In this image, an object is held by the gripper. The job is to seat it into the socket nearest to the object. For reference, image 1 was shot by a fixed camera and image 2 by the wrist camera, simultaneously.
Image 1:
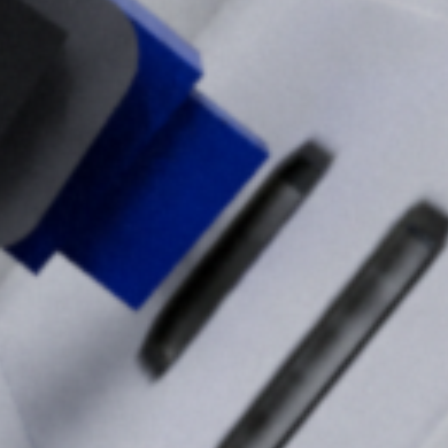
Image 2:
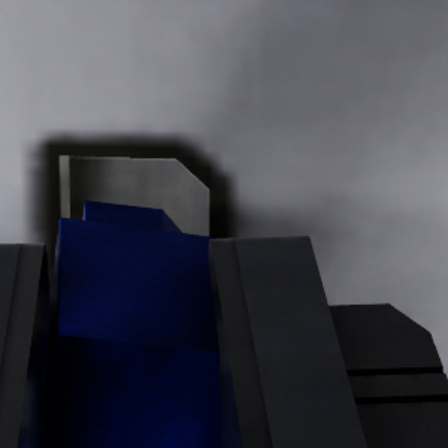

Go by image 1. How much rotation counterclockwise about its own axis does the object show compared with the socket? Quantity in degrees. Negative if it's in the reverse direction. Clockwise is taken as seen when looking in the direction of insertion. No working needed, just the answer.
-8
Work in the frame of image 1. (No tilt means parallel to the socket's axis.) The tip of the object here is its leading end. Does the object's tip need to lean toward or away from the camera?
It needs to lean away from the camera.
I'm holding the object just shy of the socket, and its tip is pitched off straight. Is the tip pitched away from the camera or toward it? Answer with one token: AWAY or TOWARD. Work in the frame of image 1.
TOWARD
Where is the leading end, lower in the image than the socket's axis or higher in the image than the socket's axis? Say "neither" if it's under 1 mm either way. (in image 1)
neither
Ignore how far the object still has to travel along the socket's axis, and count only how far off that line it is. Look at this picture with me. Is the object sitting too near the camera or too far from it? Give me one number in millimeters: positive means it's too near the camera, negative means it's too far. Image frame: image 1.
+0.7 mm
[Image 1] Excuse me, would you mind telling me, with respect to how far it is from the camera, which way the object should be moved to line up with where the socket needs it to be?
Farther from the camera
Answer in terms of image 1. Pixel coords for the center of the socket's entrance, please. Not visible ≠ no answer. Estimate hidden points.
(231, 255)
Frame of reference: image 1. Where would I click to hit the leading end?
(202, 225)
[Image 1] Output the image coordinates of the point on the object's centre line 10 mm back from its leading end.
(106, 148)
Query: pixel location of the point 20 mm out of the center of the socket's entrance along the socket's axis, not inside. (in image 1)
(41, 105)
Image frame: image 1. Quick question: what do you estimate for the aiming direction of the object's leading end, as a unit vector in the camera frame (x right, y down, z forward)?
[0.78, 0.62, 0.11]
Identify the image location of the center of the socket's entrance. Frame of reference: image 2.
(134, 279)
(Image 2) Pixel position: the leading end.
(122, 307)
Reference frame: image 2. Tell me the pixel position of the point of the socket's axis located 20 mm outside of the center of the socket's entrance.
(120, 409)
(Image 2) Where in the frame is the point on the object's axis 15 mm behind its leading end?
(126, 407)
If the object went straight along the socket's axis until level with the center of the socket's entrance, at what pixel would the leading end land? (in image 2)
(125, 285)
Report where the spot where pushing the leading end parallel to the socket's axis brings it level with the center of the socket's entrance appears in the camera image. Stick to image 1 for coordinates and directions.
(236, 252)
